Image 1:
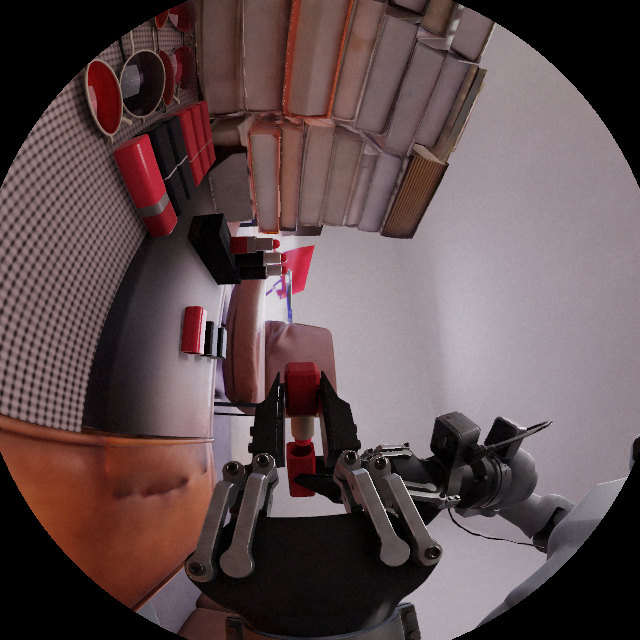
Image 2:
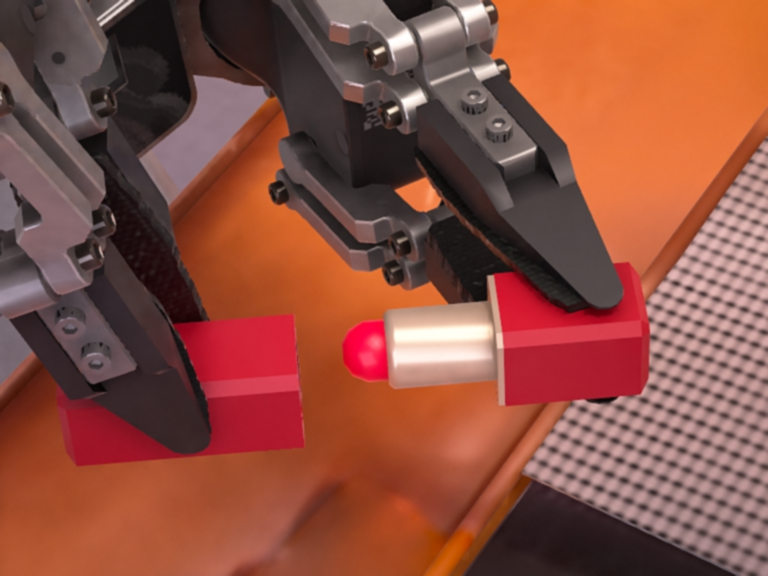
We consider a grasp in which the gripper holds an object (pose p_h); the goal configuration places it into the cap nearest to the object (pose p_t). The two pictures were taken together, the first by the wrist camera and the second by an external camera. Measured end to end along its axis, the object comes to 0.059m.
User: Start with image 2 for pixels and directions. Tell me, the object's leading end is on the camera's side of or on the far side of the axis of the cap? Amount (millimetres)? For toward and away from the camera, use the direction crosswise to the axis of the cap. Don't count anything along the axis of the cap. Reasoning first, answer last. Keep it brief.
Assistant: Image 2: leading end at (342, 353), cap at (299, 380)
Image 1: leading end at (303, 444), cap at (300, 449)
Let g be the gap along the axis, d the offset away from image 2's camera, and s the offset downward in image 2
s ≈ -4.5 mm
In image 2 it looks 8.9 mm out along the axis: 1.0 g + 0.02 d = 8.9
In image 1 it looks 2.1 mm across the axis (right is positive): -0.71 d - 0.7 s = 2.1
Solving: g = 8.9 mm, d = 1.5 mm
Answer: 1.5 mm to the far side

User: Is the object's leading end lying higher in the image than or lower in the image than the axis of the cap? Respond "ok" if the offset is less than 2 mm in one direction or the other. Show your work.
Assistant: Leading end at (342, 353), cap at (299, 380)
Gap along the axis ≈ 8.9 mm
Pushed straight in, it lands at (297, 357)
Its miss has a component of 23.3 px up in the image
Scale that way ≈ 5.12 px/mm
Offset = 23.3 / 5.12 = 4.6 mm
Answer: higher
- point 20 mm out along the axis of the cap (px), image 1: (299, 428)
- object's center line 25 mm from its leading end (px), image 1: (302, 414)
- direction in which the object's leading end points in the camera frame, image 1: [-0.01, 0.99, 0.14]
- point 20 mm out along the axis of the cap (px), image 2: (401, 372)
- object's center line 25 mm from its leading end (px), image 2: (469, 342)
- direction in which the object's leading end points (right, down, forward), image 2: [-1.00, 0.09, -0.02]
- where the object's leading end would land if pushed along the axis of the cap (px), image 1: (303, 453)

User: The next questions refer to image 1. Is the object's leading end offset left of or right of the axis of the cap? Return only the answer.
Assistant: right
